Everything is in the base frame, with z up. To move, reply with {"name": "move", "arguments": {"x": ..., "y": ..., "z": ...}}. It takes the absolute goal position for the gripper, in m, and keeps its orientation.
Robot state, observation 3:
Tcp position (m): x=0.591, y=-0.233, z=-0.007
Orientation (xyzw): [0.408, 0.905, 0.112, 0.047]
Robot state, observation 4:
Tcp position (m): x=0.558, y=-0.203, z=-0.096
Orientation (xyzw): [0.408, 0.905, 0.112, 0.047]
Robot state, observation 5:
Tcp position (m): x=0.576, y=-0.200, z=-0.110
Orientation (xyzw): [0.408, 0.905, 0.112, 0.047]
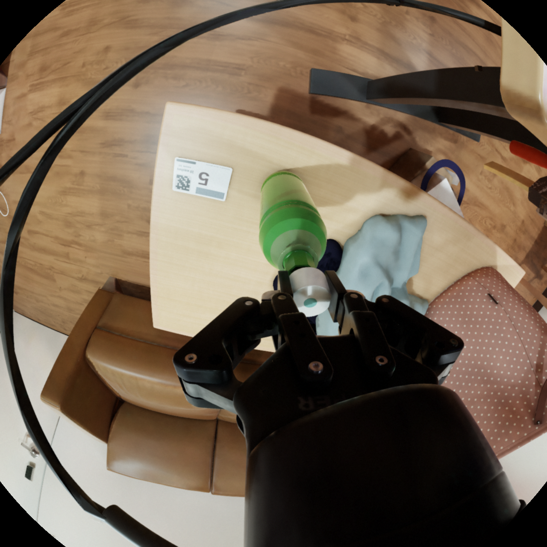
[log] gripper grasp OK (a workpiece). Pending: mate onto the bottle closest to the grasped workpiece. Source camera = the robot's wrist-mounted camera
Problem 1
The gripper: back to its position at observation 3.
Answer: {"name": "move", "arguments": {"x": 0.591, "y": -0.233, "z": -0.007}}
